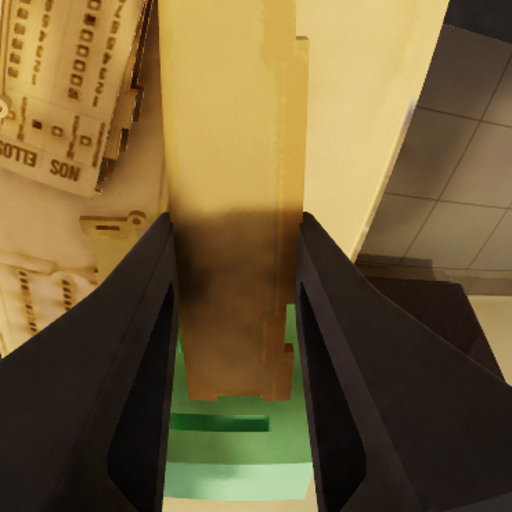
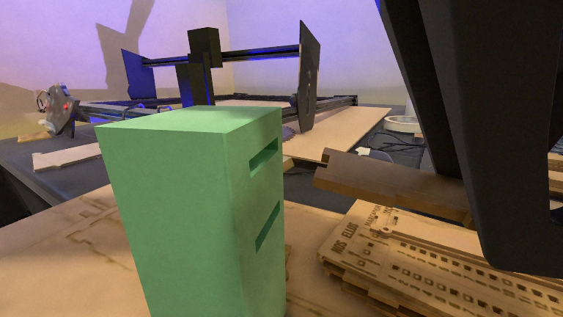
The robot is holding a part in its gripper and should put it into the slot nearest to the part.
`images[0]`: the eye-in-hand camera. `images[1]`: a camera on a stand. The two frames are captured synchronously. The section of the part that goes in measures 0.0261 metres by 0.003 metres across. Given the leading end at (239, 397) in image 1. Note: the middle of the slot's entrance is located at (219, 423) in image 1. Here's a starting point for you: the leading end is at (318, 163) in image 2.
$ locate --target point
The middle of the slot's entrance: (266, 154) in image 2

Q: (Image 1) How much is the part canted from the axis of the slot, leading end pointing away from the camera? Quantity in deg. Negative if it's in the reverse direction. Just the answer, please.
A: -10

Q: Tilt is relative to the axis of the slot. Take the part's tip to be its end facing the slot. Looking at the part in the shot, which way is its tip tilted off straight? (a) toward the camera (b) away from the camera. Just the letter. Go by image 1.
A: a

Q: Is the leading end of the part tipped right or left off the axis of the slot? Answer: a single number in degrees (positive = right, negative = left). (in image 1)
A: -1

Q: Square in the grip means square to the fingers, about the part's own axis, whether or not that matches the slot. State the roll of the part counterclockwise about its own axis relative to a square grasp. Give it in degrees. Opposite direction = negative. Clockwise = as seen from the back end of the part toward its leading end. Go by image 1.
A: -1

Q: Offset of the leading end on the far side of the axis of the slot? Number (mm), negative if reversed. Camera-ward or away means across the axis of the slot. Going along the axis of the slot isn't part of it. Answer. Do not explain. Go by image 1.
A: -1.1

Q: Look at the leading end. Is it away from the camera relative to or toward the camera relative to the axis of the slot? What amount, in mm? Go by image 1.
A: toward, 1.1 mm
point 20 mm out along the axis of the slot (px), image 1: (216, 394)
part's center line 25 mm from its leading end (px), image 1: (237, 334)
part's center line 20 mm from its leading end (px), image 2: (387, 180)
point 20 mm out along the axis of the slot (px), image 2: (323, 158)
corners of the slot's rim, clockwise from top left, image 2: (248, 160), (277, 136), (278, 150), (250, 179)
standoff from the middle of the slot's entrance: 19.3 mm
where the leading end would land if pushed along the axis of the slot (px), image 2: (259, 158)
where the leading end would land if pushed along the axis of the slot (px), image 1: (240, 425)

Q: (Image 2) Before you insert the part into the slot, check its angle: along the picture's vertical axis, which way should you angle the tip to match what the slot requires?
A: Down

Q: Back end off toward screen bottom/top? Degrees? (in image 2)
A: Toward screen bottom, 10°
